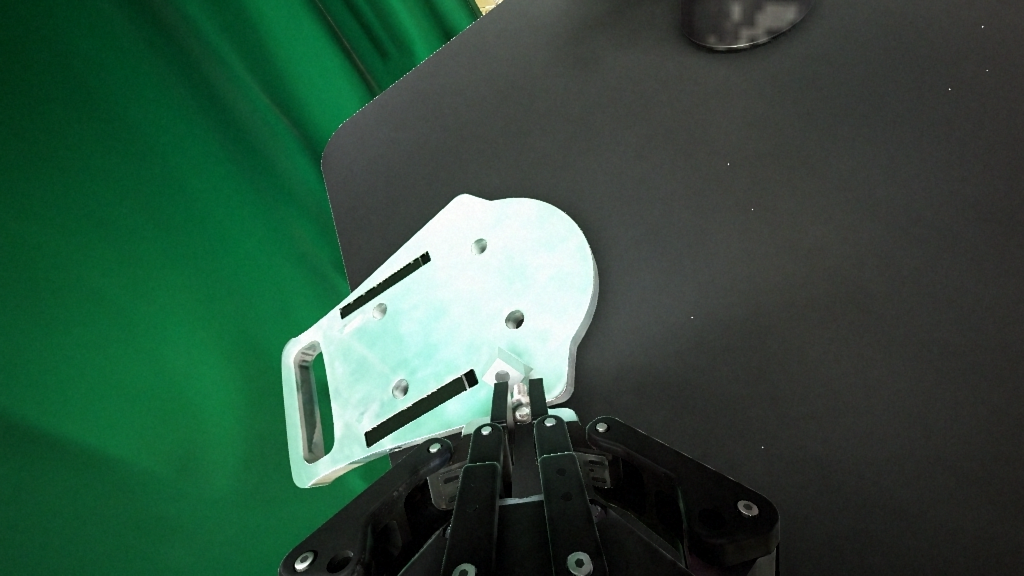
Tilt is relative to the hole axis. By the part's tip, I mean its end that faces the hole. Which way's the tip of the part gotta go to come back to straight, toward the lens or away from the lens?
Away

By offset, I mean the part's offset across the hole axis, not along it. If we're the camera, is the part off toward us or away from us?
away from us

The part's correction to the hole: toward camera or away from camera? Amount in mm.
Toward camera, 7.3 mm.

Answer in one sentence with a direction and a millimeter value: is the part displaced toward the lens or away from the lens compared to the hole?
It is displaced 7.3 mm away from the lens.

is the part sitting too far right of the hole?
yes

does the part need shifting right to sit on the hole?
no
